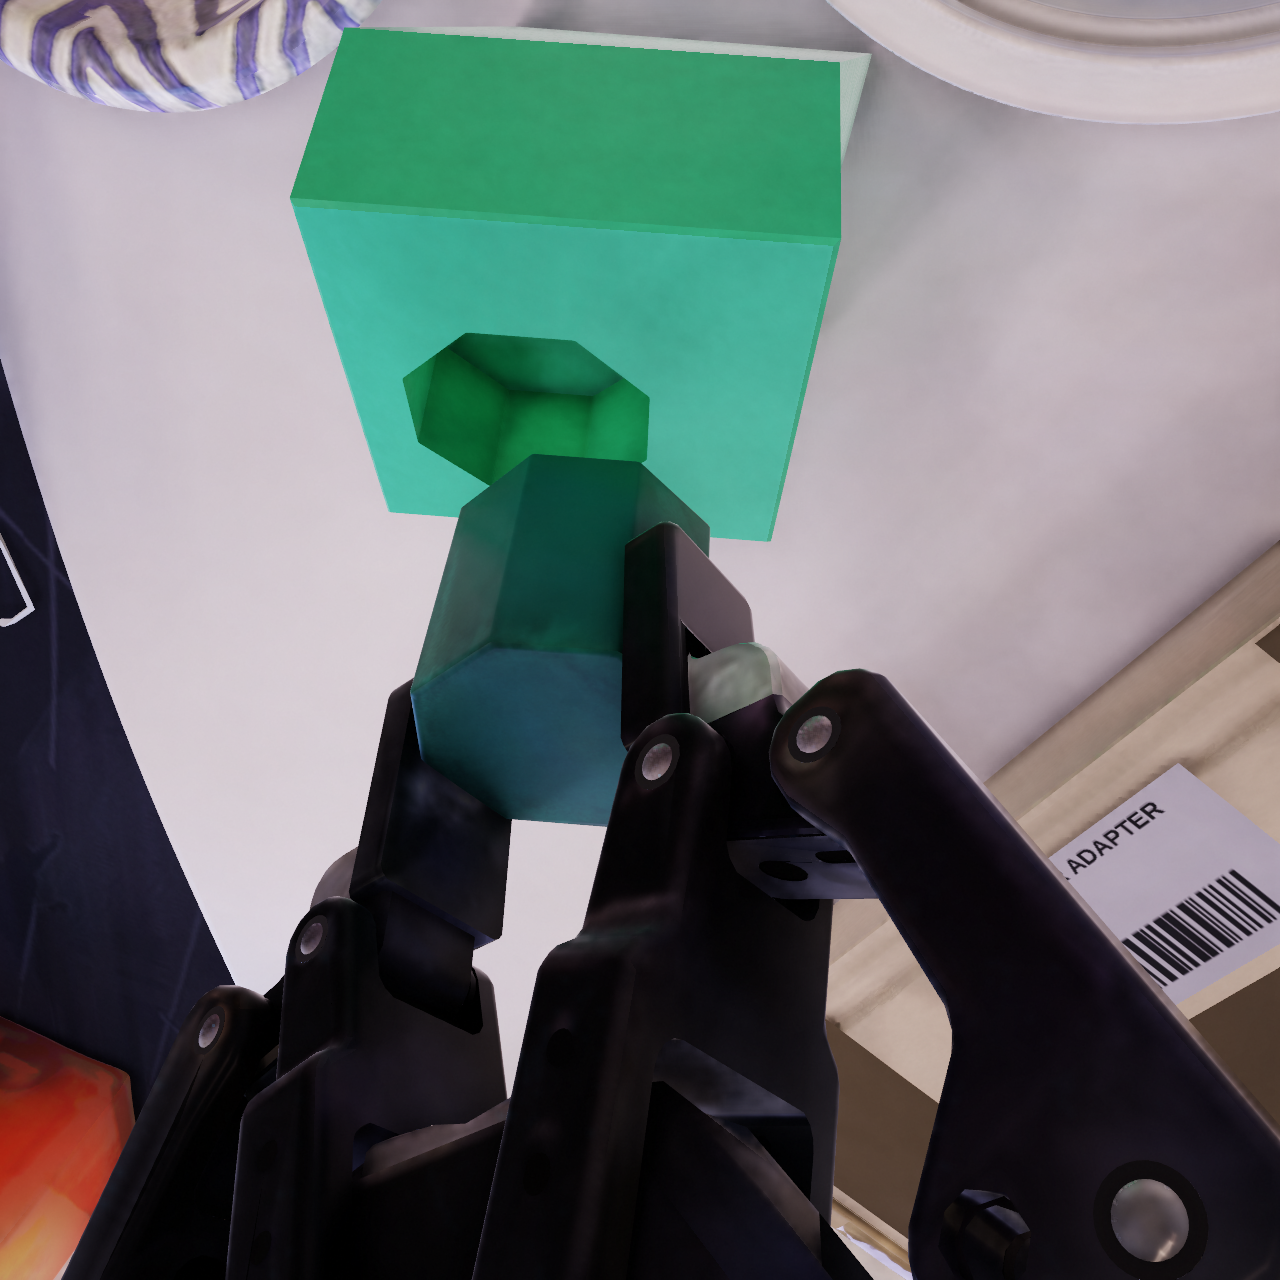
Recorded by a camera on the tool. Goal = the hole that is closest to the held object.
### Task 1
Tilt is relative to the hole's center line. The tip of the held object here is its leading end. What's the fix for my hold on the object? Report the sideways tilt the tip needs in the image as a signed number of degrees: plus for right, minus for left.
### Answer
-2°
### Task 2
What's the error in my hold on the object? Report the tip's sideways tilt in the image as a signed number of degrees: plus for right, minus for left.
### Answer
2°
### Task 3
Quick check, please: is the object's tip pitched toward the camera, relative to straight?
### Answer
No
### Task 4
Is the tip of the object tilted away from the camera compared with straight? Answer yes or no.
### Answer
yes
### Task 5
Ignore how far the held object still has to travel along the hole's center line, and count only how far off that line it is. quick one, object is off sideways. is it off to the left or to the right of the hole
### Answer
to the right
